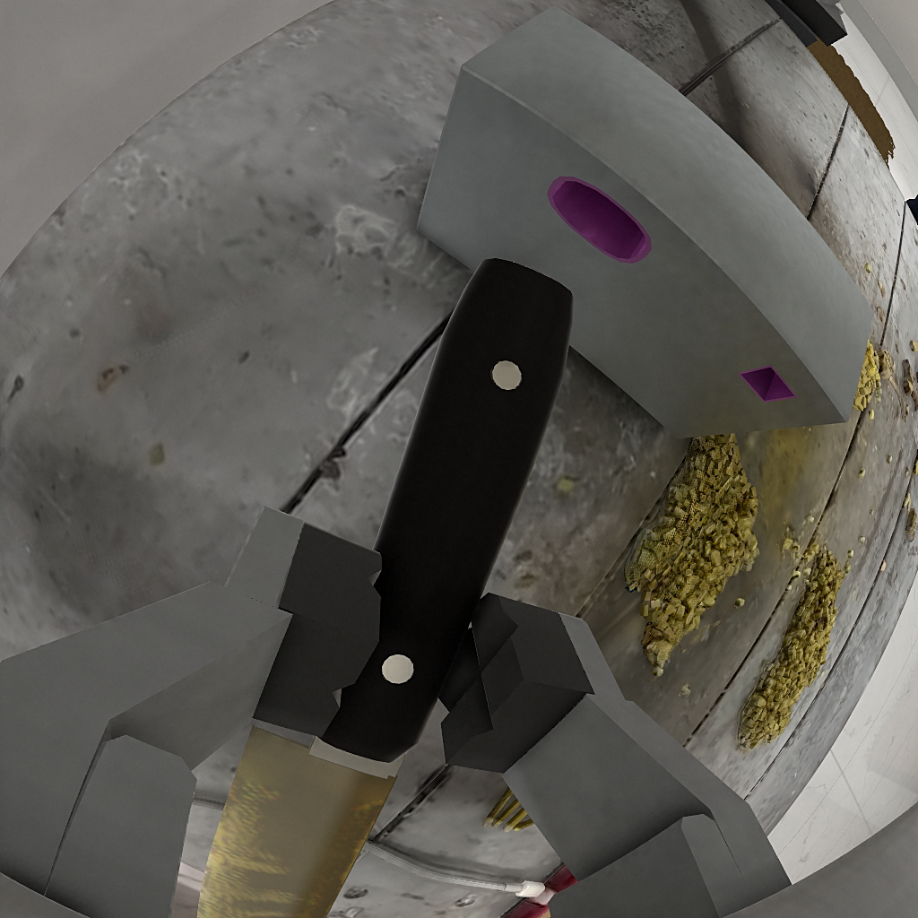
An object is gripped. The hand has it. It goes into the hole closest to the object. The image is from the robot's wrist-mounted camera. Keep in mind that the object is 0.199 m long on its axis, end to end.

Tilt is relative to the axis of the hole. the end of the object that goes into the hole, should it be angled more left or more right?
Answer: right
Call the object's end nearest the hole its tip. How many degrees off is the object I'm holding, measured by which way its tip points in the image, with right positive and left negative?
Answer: -12.9°
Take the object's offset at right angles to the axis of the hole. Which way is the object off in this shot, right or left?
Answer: It's off to the left.
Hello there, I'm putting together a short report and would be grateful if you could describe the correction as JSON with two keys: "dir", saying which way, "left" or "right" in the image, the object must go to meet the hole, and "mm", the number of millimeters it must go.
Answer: {"dir": "right", "mm": 3.2}
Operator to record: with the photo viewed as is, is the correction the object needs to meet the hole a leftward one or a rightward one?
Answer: Rightward
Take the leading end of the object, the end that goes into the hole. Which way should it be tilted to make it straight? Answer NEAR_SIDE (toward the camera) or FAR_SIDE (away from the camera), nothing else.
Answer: NEAR_SIDE
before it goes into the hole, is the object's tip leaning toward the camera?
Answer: no
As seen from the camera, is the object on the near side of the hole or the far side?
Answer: near
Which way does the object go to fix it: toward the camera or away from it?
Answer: Away from the camera, 2.8 mm.
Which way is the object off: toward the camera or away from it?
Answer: Toward the camera, 2.8 mm.
